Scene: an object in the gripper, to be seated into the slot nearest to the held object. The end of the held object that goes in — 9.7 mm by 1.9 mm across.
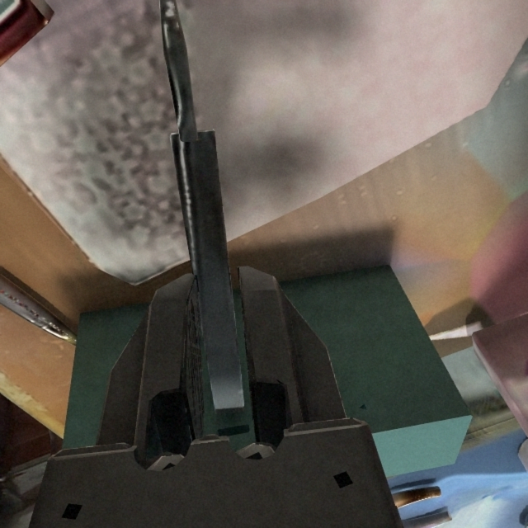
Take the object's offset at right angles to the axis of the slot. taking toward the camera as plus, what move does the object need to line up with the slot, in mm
+6.5 mm
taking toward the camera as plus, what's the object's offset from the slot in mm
-6.5 mm
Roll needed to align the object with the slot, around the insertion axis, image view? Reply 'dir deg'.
ccw 4.9
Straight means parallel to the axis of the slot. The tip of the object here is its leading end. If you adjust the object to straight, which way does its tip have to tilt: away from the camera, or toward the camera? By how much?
Away from the camera, 3.7 degrees
